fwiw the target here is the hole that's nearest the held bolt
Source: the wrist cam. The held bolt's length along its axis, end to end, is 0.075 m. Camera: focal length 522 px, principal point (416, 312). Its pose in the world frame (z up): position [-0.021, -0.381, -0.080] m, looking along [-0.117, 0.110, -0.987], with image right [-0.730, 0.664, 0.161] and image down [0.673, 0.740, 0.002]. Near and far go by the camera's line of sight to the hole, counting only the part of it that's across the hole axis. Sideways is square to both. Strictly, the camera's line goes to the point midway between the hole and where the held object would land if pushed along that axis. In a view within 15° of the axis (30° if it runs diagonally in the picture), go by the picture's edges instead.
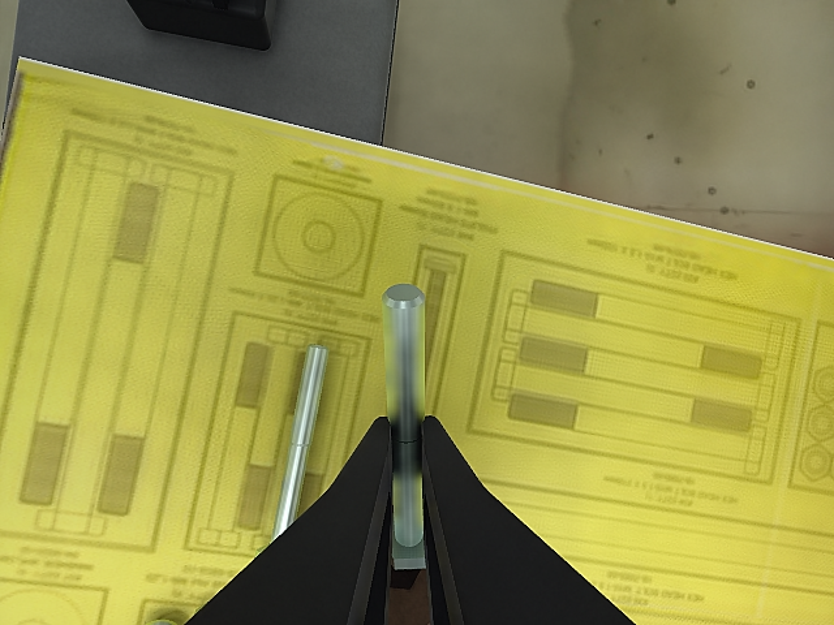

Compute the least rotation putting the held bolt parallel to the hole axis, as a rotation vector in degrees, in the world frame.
[-7, -5, -12]

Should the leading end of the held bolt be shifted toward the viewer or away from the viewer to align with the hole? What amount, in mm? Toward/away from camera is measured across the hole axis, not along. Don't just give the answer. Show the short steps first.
Leading end at (409, 546), hole at (394, 561)
Gap along the axis ≈ 10.7 mm
Pushed straight in, it lands at (399, 569)
Its miss has a component of 4.6 px toward the viewer
Scale that way ≈ 3.48 px/mm
Offset = 4.6 / 3.48 = 1.3 mm
=> away, 1.3 mm

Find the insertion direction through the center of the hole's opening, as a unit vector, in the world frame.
[0.67, 0.48, -0.57]

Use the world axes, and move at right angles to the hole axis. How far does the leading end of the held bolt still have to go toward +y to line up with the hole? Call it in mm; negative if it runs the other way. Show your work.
Move to the right ≈ -1.9 mm, along [-0.38, 0.88, 0.30]
Move away from the viewer ≈ 1.3 mm, along [-0.64, -0.02, -0.77]
y: -1.9 × 0.88 + 1.3 × -0.02 = -1.7 mm
=> -1.7

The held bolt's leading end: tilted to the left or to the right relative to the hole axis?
right

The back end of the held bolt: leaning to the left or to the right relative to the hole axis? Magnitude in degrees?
left, 14°

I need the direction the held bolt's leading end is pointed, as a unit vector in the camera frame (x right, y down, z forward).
[0.01, 0.83, 0.55]

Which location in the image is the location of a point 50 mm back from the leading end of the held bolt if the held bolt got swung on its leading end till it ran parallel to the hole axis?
(470, 406)
